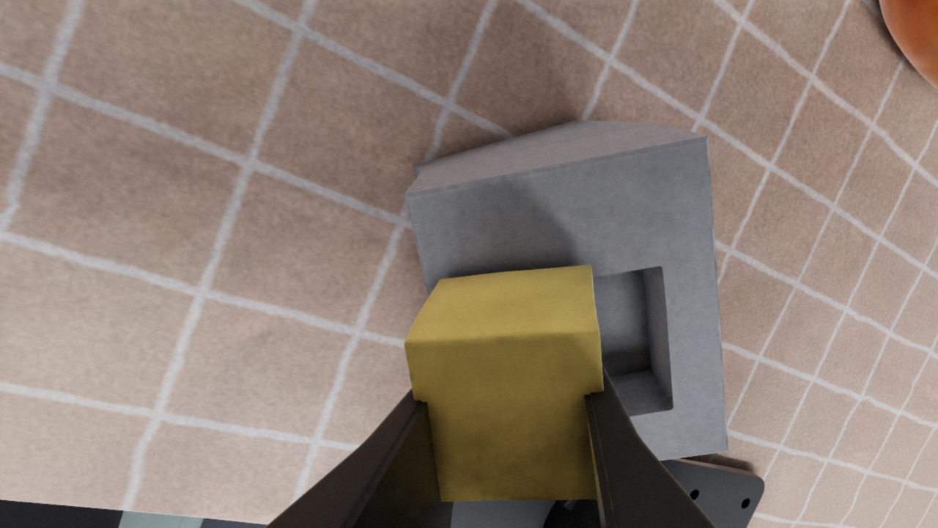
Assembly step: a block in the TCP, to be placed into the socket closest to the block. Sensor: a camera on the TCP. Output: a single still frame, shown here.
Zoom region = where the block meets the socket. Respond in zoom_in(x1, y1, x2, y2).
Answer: zoom_in(280, 20, 770, 510)
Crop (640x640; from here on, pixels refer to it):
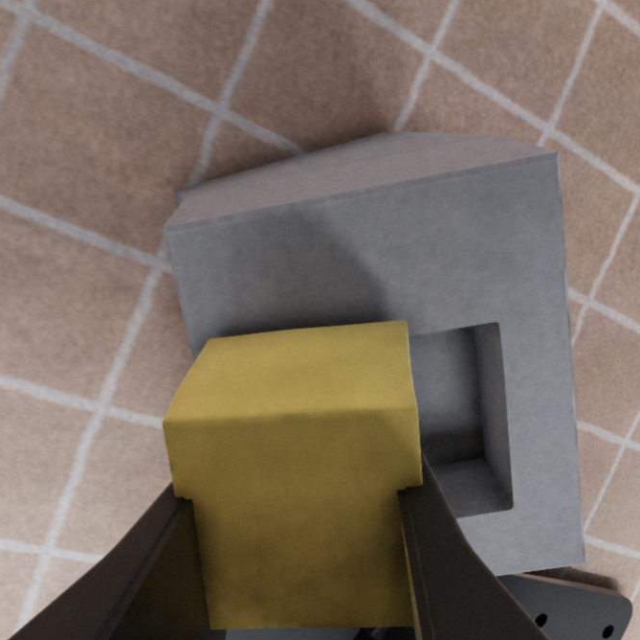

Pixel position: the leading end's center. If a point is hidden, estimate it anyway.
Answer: [314, 420]

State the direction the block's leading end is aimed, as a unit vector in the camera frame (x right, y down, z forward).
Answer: [0.13, -0.30, 0.95]

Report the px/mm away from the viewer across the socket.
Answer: 4.7

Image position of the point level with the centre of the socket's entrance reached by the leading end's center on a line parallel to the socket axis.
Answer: [312, 409]

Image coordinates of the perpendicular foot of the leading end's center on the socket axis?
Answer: [407, 449]

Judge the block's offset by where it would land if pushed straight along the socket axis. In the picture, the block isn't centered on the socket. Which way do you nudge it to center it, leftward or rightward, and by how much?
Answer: Rightward, 15.3 mm

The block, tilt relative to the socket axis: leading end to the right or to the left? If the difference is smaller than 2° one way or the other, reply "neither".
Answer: right

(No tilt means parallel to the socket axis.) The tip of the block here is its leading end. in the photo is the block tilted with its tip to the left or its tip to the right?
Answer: right

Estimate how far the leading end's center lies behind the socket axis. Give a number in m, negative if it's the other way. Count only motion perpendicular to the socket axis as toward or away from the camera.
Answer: -0.0097

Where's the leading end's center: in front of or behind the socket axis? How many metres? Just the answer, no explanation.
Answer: 0.0097 m in front

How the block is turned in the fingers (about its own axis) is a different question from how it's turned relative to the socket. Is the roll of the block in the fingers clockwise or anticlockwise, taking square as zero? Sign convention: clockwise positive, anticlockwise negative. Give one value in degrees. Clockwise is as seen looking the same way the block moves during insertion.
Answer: +1

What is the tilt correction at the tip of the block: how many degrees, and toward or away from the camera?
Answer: 2° toward the camera

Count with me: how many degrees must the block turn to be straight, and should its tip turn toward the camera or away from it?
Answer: 2 degrees, toward the camera.

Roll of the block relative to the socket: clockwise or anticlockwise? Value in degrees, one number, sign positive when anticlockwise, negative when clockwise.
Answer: -4
